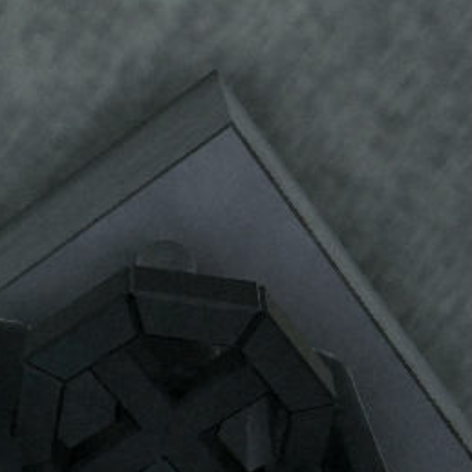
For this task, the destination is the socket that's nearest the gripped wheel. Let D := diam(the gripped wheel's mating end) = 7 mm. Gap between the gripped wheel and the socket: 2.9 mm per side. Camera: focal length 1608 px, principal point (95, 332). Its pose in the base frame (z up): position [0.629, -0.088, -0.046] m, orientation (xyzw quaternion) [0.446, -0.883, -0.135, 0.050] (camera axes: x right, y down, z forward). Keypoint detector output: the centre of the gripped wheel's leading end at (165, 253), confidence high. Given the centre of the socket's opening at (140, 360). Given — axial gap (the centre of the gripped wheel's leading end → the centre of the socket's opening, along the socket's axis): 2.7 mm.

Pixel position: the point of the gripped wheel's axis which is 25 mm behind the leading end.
(169, 417)
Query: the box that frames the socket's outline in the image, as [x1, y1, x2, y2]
[62, 284, 219, 434]
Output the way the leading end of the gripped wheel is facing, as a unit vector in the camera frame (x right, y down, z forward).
[0.03, -0.47, 0.88]
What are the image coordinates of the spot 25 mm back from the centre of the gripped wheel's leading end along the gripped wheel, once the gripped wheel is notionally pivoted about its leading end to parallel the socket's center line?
(169, 345)
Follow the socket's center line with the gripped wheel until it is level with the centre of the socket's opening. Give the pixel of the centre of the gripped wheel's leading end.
(165, 245)
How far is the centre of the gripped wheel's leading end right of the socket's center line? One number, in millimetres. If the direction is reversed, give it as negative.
2
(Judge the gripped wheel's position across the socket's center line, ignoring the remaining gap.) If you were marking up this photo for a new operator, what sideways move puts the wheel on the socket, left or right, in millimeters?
Left, 2 mm
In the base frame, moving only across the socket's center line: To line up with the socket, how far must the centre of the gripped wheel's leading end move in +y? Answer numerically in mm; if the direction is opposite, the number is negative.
7
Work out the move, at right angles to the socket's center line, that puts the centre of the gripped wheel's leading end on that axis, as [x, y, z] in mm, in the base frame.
[-6.6, 7.3, 0.0]
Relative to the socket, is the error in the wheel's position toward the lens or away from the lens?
Toward the lens
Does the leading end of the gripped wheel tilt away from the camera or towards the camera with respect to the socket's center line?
towards
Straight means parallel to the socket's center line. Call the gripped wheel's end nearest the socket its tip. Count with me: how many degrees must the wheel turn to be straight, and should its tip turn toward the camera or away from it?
12 degrees, away from the camera.
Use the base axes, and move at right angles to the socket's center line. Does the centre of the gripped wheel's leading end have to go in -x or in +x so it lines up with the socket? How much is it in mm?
-x, 7 mm
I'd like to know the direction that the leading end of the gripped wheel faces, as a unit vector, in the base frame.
[0.16, -0.12, -0.98]
